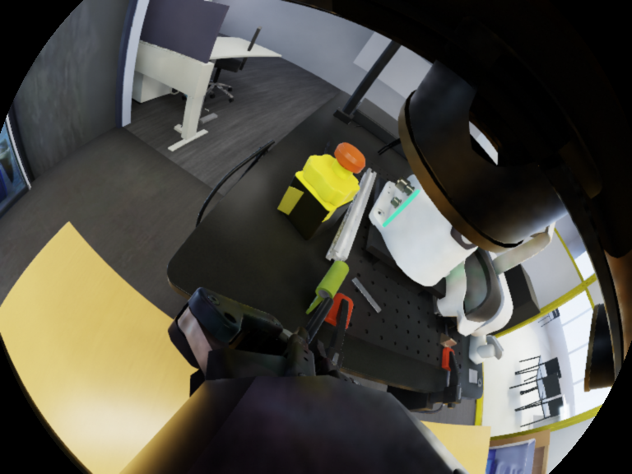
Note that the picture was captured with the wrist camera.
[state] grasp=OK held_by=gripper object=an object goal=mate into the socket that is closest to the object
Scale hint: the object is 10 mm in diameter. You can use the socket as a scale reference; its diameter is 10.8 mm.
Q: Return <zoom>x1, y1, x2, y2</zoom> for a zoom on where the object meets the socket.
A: <zoom>280, 250, 380, 350</zoom>
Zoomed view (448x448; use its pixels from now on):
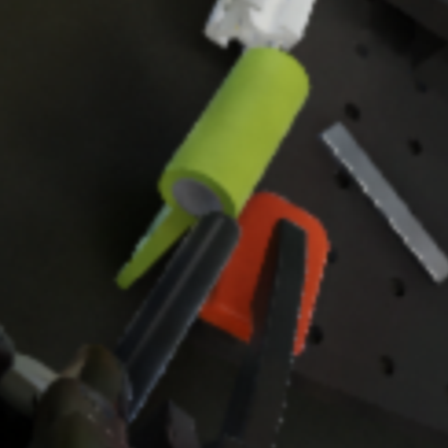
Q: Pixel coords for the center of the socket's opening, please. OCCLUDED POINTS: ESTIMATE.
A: (197, 199)
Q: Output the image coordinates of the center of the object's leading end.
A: (223, 221)
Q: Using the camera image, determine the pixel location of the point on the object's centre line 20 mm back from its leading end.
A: (182, 289)
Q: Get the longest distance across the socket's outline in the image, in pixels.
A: 50
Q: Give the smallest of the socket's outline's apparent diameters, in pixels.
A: 29
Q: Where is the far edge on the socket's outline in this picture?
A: (189, 211)
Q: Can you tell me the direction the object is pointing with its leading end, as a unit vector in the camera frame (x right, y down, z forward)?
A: [0.45, -0.50, 0.74]
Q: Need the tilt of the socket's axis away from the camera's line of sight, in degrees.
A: 54
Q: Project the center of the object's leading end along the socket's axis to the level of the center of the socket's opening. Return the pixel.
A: (229, 212)
